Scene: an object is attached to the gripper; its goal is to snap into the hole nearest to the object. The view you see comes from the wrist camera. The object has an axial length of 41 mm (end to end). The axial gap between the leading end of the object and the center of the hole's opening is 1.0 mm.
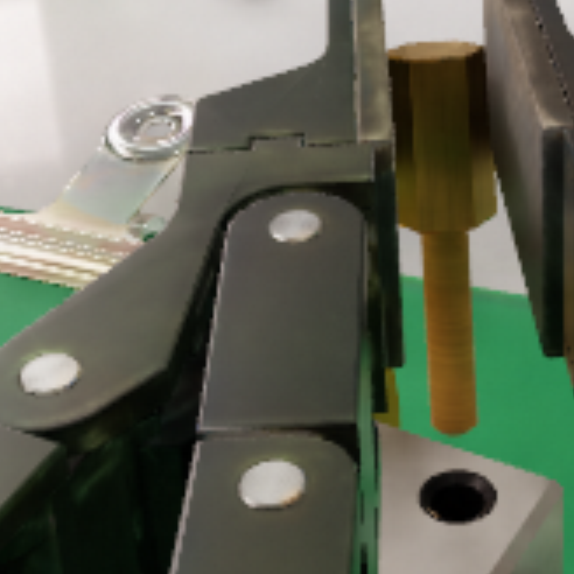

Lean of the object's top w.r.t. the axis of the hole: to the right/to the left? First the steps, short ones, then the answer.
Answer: Lower end at [454, 429]
30 mm back along its center line: [440, 153]
If it were straight, that would be at [448, 182]
The difference has a component of 7.9 px to the left
At about 9.84 px/mm, that's 7.9 / 9.84 = 0.8 mm
Its top leans asin(0.8 / 30) = 2° that way, so its lower end points to the right
So: Left
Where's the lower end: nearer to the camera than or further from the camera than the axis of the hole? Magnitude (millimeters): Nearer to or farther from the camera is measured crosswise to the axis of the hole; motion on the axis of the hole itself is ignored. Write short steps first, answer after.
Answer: Lower end at [454, 429], hole at [457, 496]
Gap along the axis ≈ 1.0 mm
Pushed straight in, it lands at [455, 437]
Its miss has a component of 59.5 px further from the camera
Scale that way ≈ 6.47 px/mm
Offset = 59.5 / 6.47 = 9.2 mm
So: 9.2 mm further
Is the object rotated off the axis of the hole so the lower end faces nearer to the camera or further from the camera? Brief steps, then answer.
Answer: Lower end at [454, 429]
30 mm back along its center line: [440, 153]
If it were straight, that would be at [448, 182]
The difference has a component of 38.3 px further from the camera
At about 4.92 px/mm, that's 38.3 / 4.92 = 7.8 mm
Its top leans asin(7.8 / 30) = 15° that way, so its lower end points nearer to the camera
So: Nearer
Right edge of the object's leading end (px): [478, 428]
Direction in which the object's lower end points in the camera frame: [0.05, 0.99, 0.12]
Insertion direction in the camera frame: [0.03, 0.93, 0.37]
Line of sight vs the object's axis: 66°
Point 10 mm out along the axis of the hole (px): [455, 415]
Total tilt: 15°
